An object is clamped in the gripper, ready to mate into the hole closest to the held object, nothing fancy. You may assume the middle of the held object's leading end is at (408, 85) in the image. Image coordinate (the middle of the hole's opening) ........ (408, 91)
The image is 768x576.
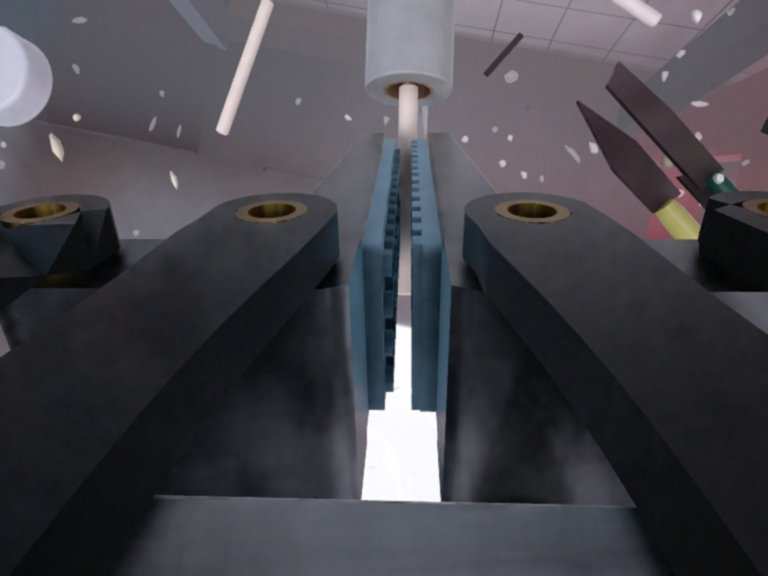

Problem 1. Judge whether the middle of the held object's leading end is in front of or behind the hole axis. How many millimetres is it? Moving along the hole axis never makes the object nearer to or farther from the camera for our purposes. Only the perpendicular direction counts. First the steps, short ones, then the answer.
Leading end at (408, 85), hole at (408, 91)
Gap along the axis ≈ 0.2 mm
Pushed straight in, it lands at (408, 85)
Its miss has a component of 6.3 px toward the viewer
Scale that way ≈ 1.79 px/mm
Offset = 6.3 / 1.79 = 3.5 mm
=> In front, 3.5 mm
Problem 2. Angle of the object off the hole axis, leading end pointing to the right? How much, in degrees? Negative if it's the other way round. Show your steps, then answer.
Leading end at (408, 85)
30 mm back along its center line: (406, 222)
If it were straight, that would be at (404, 221)
The difference has a component of 2.2 px to the right
At about 4.56 px/mm, that's 2.2 / 4.56 = 0.5 mm
Its rear end leans asin(0.5 / 30) = 1° that way, so its leading end points to the left
=> -1
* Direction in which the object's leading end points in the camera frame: [0.02, -1.00, -0.01]
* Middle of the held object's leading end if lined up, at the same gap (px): (408, 92)
